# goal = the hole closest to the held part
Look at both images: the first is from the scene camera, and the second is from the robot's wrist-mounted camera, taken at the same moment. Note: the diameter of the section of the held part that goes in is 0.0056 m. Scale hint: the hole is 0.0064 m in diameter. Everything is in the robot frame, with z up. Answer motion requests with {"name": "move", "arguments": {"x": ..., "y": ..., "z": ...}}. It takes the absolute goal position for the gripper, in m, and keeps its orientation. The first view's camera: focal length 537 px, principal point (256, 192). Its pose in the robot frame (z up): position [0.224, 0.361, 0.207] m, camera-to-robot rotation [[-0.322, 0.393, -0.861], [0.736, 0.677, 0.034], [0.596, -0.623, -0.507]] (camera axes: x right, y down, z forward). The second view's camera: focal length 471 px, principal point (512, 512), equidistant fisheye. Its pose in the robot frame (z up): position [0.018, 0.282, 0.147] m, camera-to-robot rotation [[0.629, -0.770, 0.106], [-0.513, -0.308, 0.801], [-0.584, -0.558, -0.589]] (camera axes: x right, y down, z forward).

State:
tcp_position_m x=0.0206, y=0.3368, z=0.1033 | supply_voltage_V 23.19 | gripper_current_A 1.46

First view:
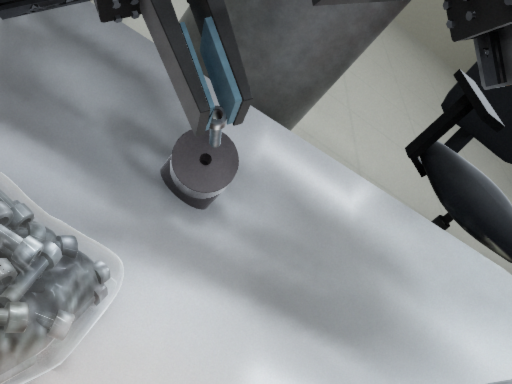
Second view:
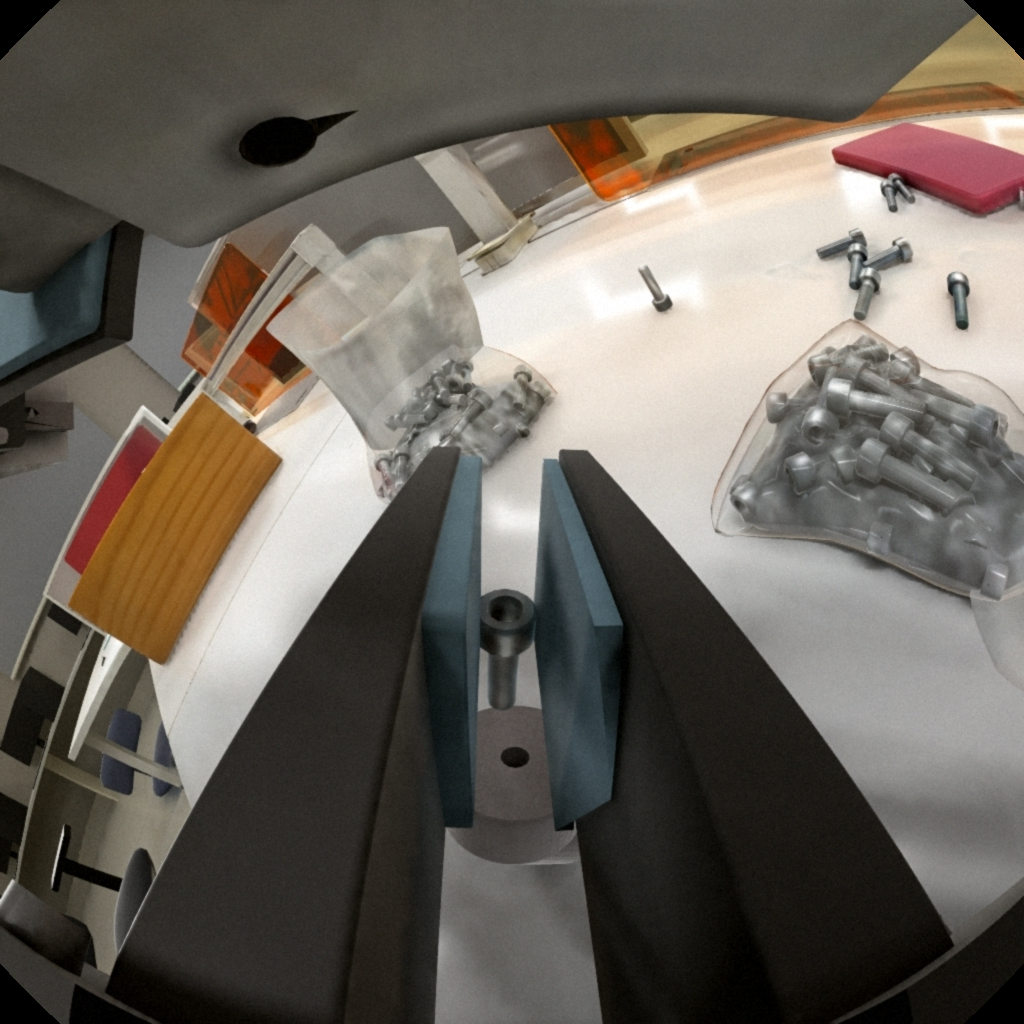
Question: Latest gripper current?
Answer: 1.46 A
